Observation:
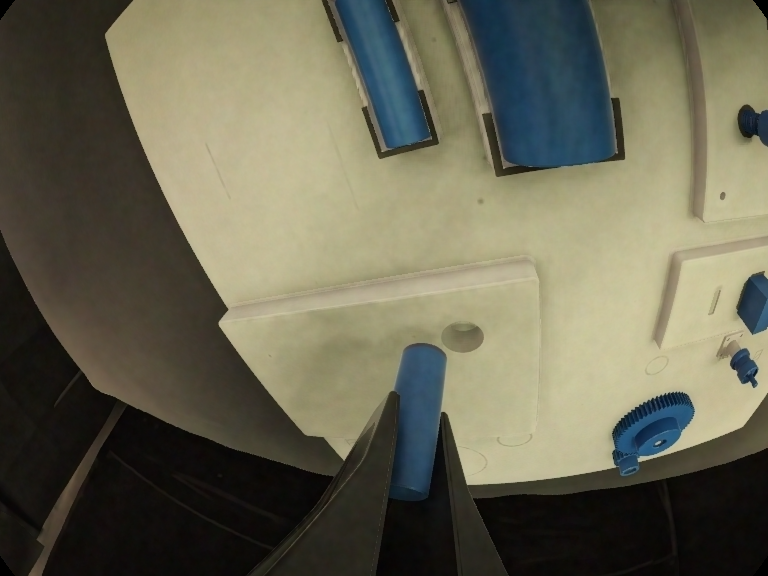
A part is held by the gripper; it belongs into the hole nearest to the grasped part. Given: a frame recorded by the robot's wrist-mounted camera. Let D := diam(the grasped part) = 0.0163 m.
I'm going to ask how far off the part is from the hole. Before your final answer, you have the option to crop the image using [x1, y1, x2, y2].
[240, 200, 560, 520]
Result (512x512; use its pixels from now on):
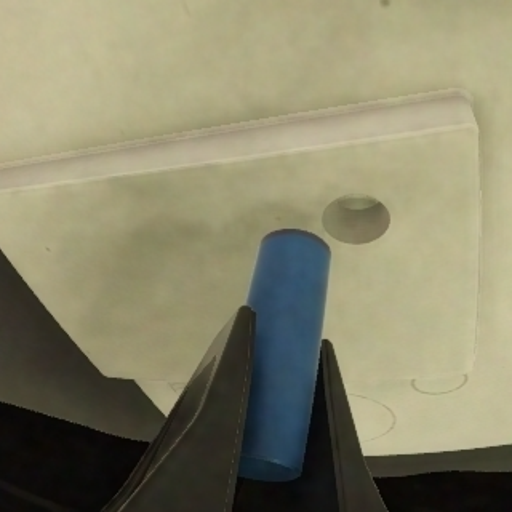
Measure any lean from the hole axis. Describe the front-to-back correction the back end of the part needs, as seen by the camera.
Leaning toward the camera
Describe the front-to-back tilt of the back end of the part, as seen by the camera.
Leaning away from the camera
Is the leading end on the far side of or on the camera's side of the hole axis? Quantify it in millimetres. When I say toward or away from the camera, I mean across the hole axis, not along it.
3.8 mm to the camera's side
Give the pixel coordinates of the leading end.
(295, 251)
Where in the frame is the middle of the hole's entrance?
(355, 221)
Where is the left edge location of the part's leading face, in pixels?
(258, 247)
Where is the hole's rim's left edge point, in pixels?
(321, 218)
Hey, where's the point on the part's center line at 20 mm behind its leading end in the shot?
(281, 328)
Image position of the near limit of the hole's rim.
(359, 195)
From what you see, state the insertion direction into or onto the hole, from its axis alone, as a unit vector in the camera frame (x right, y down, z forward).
[0.20, -0.57, 0.80]
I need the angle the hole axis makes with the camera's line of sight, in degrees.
43.7
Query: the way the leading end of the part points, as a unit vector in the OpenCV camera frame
[0.21, -0.62, 0.75]
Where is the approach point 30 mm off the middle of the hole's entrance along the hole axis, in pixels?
(352, 321)
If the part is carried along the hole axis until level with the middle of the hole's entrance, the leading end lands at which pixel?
(301, 206)
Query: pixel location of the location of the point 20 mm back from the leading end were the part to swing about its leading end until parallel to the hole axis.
(283, 325)
